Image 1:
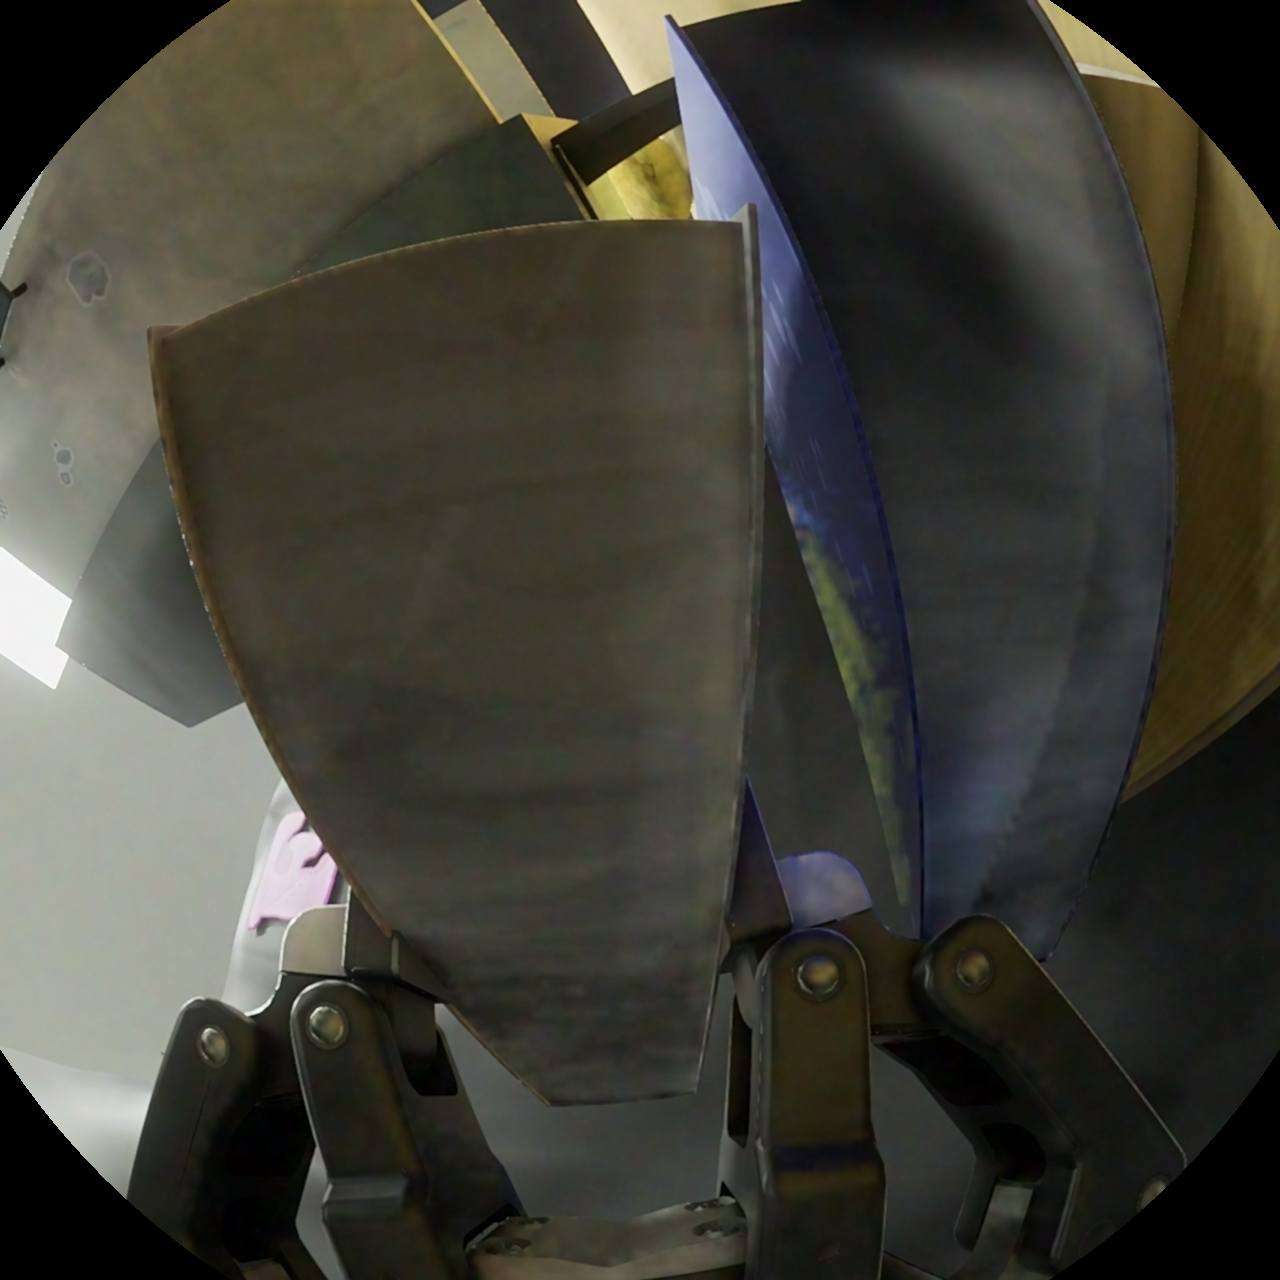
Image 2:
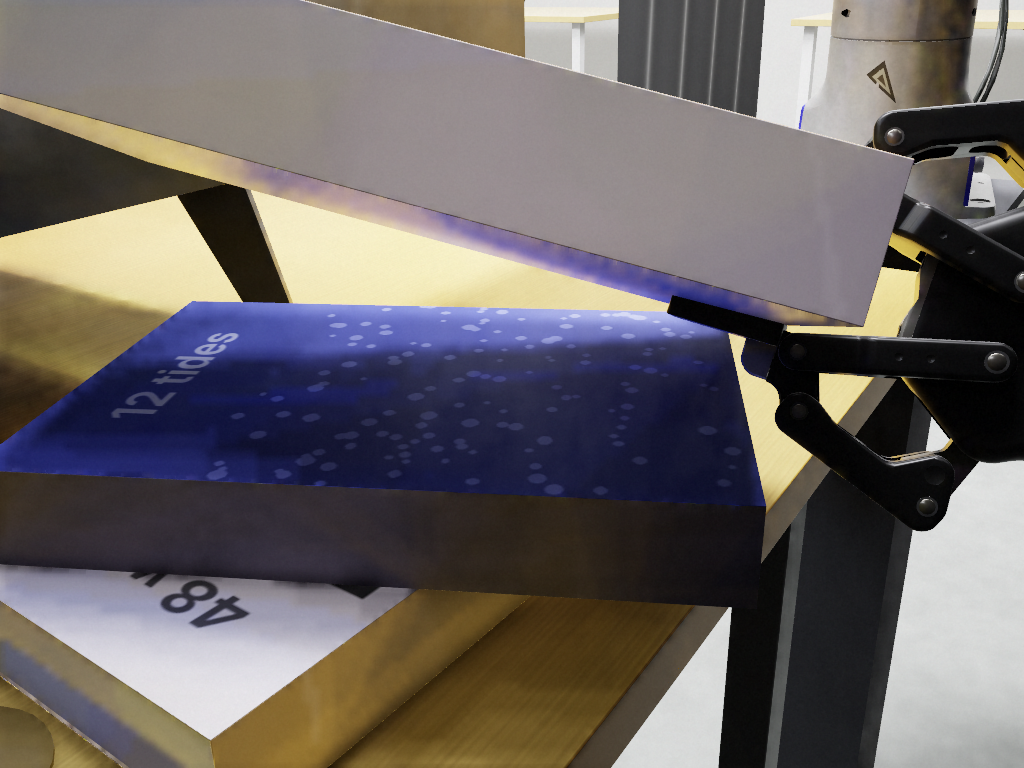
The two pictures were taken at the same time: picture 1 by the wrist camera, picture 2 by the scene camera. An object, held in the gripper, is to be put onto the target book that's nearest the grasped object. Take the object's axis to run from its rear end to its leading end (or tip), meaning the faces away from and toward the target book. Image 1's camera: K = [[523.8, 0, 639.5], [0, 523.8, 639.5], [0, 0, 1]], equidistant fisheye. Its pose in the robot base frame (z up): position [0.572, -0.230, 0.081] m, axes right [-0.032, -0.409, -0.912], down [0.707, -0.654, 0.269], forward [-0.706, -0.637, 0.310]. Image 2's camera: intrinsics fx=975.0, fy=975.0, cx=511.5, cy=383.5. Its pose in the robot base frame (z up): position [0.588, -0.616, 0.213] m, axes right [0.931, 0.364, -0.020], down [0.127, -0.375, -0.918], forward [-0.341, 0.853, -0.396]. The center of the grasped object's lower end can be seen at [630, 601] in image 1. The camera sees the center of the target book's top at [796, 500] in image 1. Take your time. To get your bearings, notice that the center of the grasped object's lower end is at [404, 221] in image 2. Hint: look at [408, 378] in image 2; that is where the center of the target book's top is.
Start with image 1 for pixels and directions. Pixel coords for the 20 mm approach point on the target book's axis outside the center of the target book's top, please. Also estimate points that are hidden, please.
[737, 518]

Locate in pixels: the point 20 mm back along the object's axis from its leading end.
[572, 607]

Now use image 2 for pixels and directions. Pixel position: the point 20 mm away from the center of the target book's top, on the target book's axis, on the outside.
[404, 327]

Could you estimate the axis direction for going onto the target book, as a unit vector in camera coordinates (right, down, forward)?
[0.02, 0.92, 0.40]

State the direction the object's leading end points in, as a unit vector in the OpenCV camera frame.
[-0.26, 0.96, 0.08]

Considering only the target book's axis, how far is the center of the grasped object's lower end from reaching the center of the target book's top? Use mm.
62.7 mm

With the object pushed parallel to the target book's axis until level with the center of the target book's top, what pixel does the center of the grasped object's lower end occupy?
[415, 393]

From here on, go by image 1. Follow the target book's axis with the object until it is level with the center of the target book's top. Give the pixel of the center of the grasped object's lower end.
[810, 545]

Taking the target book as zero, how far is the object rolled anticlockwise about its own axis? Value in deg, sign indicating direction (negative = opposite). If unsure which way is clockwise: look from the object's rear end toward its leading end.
0.5

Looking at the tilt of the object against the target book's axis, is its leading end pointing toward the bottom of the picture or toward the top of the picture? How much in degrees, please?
Down, 13.3 degrees

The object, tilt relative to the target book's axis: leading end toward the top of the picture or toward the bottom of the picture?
Down

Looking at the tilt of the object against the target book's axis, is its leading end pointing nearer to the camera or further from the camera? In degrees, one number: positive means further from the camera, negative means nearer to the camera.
20.8

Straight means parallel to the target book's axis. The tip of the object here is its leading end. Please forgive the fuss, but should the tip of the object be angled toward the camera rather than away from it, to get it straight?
Yes

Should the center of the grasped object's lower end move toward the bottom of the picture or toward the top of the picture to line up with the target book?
Up

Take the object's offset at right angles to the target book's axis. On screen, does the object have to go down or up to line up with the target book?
Up
